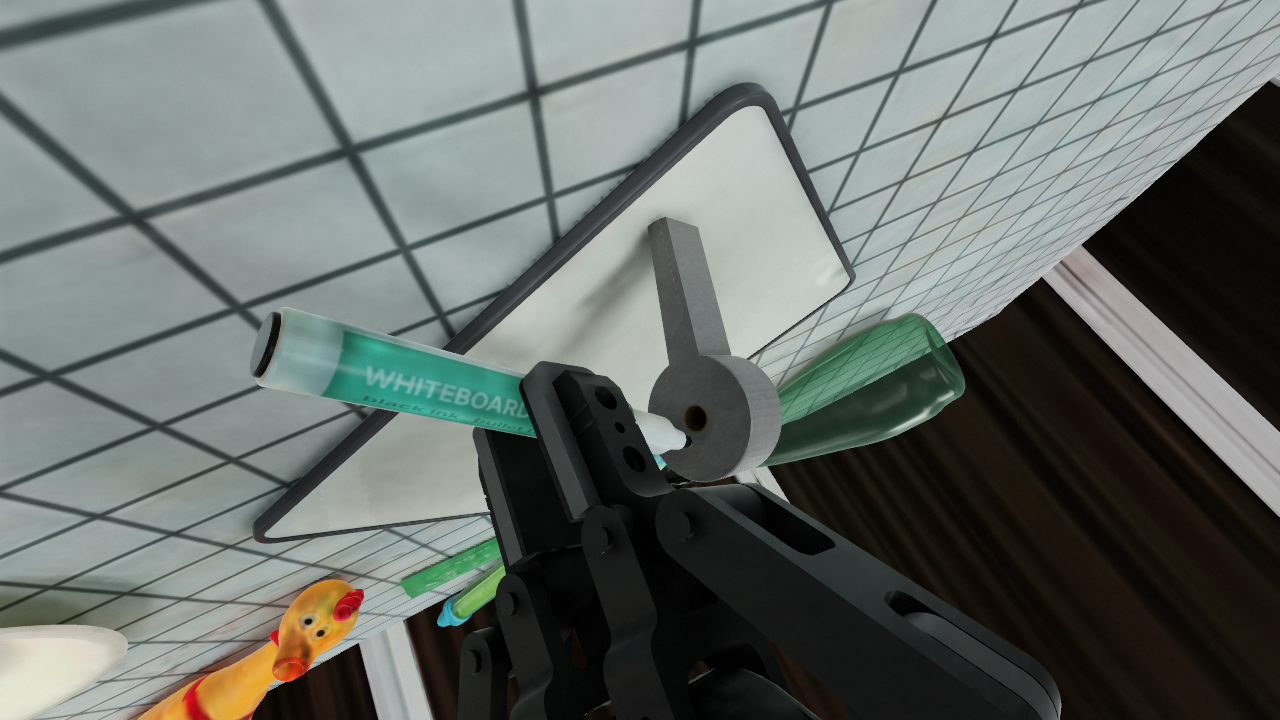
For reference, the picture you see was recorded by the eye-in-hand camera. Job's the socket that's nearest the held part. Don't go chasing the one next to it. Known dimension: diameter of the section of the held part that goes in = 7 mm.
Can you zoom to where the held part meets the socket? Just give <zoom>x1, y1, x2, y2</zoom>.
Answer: <zoom>630, 360, 770, 500</zoom>
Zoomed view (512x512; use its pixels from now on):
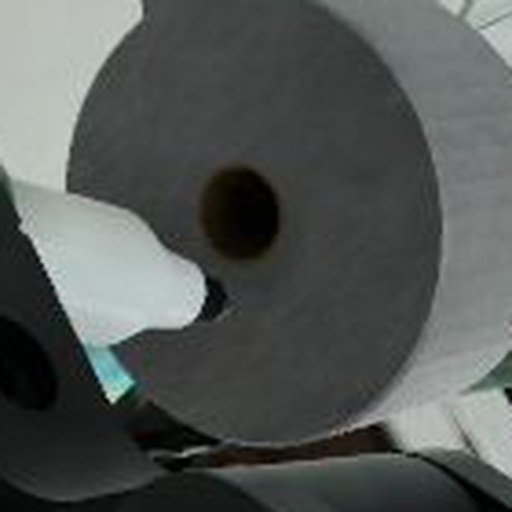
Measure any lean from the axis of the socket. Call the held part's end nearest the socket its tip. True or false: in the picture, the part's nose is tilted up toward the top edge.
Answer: False
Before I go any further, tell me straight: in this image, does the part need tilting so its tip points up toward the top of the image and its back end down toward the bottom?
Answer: Yes
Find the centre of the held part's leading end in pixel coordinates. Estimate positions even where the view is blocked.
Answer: (227, 304)
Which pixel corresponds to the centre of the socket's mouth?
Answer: (239, 213)
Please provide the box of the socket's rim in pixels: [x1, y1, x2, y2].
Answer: [201, 167, 278, 260]
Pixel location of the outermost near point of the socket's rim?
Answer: (277, 206)
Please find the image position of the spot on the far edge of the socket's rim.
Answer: (202, 220)
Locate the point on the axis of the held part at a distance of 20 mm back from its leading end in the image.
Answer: (78, 269)
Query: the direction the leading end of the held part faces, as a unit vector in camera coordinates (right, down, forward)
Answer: [0.69, 0.25, 0.68]
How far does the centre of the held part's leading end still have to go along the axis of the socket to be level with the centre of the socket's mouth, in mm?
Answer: 3.4 mm
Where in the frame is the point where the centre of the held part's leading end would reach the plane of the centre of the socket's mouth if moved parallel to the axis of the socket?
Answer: (248, 300)
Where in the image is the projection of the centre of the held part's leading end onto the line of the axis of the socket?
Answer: (217, 216)
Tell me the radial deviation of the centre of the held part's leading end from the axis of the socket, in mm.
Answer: 8.0 mm
